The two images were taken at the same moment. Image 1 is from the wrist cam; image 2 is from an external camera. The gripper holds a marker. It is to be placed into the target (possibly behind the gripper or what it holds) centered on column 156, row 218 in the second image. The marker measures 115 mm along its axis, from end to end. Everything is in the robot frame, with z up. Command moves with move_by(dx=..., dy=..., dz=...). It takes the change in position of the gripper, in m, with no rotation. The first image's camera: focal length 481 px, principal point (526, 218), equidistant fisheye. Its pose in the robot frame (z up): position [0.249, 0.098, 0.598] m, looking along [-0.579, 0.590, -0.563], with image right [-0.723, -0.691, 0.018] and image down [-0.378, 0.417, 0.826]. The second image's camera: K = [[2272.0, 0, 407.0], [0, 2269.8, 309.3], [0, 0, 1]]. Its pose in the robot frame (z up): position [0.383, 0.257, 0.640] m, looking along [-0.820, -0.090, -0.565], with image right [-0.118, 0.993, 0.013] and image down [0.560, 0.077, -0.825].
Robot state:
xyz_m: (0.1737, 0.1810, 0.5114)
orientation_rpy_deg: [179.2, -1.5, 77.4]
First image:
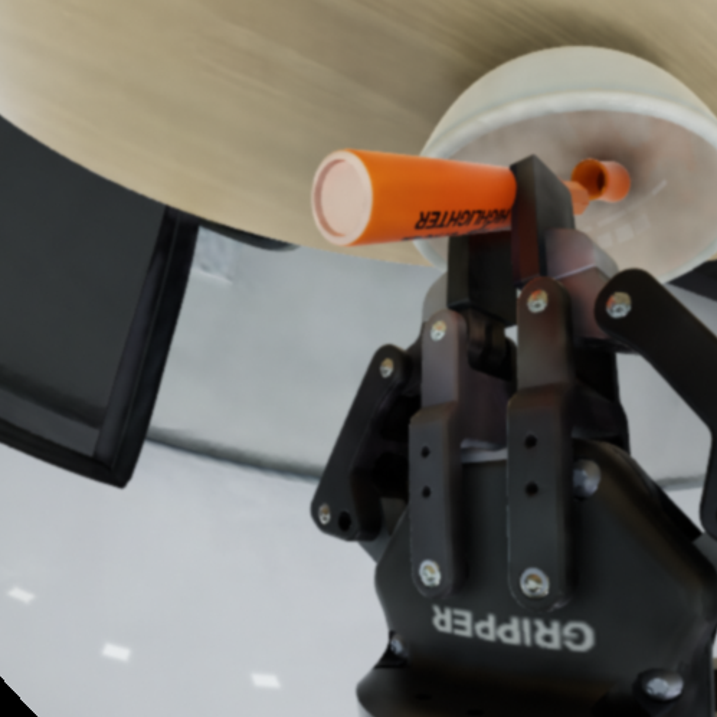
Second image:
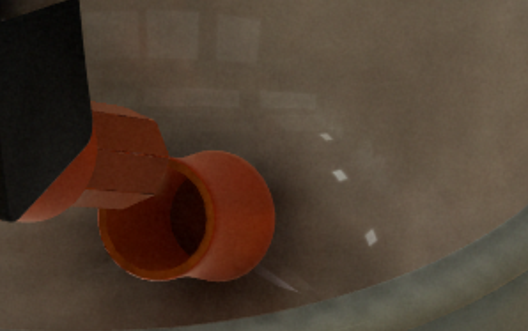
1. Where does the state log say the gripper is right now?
(0.1737, 0.1810, 0.5114)
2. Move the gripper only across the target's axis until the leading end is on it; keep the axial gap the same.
move_by(dx=0.0040, dy=-0.0019, dz=-0.0073)
